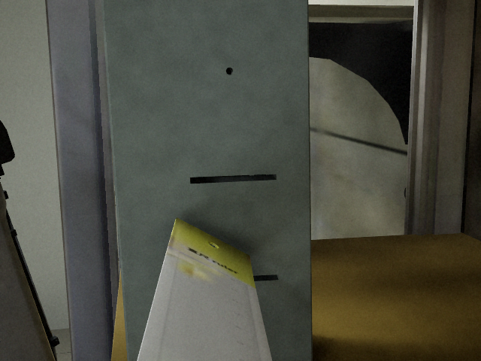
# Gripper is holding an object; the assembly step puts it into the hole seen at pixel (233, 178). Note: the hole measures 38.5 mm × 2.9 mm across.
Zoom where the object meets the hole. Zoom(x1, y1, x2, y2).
zoom(80, 81, 360, 361)
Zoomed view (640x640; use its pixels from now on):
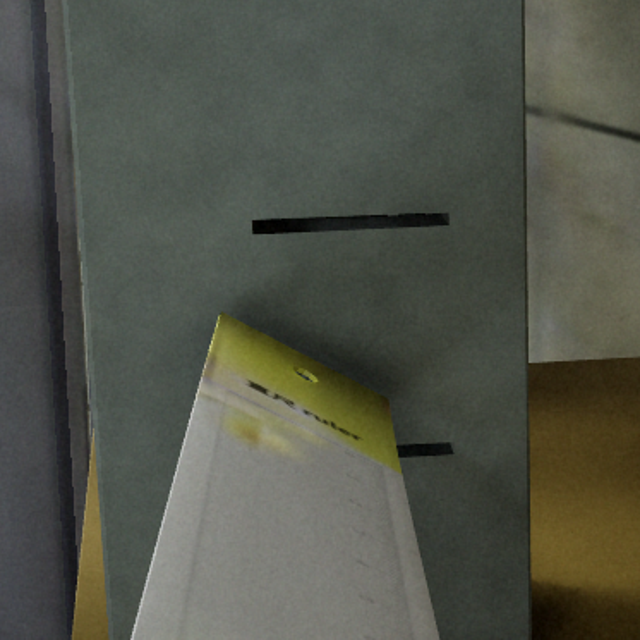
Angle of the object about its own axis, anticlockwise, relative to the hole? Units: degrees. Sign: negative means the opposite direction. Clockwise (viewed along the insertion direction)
-31
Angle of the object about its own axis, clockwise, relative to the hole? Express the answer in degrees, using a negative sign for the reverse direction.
31
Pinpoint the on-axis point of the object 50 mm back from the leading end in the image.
x=306, y=446
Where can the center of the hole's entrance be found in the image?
x=351, y=222
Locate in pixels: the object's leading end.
x=304, y=357
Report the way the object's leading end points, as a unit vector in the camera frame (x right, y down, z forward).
[-0.05, -0.17, 0.98]
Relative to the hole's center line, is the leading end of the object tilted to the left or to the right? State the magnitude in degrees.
0 degrees
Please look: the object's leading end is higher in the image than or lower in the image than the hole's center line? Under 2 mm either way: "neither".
Lower
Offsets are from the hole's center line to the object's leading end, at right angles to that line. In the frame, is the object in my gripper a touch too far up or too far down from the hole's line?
down
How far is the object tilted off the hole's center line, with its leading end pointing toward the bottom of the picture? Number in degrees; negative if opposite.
0
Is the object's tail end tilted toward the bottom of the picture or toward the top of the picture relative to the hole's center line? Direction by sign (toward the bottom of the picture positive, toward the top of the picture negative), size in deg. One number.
0
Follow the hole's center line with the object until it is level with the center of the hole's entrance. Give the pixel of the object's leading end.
x=304, y=354
